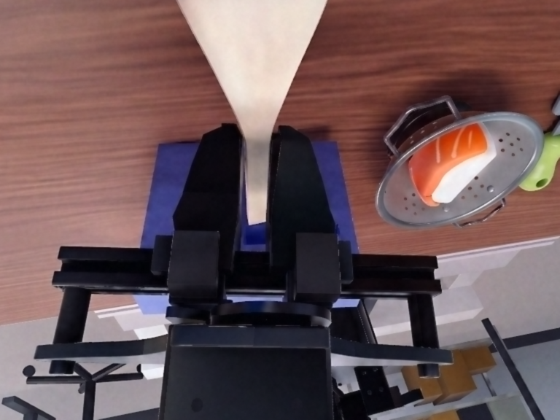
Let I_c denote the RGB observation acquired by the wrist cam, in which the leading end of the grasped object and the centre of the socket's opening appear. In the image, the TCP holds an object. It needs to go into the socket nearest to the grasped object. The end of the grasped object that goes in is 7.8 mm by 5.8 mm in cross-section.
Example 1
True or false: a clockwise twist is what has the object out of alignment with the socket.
False
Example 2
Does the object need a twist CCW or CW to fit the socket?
It needs an 8° twist CW.
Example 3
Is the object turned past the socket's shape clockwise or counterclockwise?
counterclockwise
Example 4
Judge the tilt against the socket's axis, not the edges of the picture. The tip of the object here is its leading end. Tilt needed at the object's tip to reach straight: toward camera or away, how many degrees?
Toward, 14°
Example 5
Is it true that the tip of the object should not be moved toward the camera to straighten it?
No
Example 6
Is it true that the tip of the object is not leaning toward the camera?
Yes
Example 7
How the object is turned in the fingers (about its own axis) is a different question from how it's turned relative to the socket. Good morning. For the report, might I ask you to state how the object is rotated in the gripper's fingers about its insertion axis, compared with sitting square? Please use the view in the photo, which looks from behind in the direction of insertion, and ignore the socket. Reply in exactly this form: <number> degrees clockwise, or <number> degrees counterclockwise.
11 degrees counterclockwise
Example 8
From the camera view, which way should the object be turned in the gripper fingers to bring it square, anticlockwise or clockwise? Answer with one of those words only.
clockwise
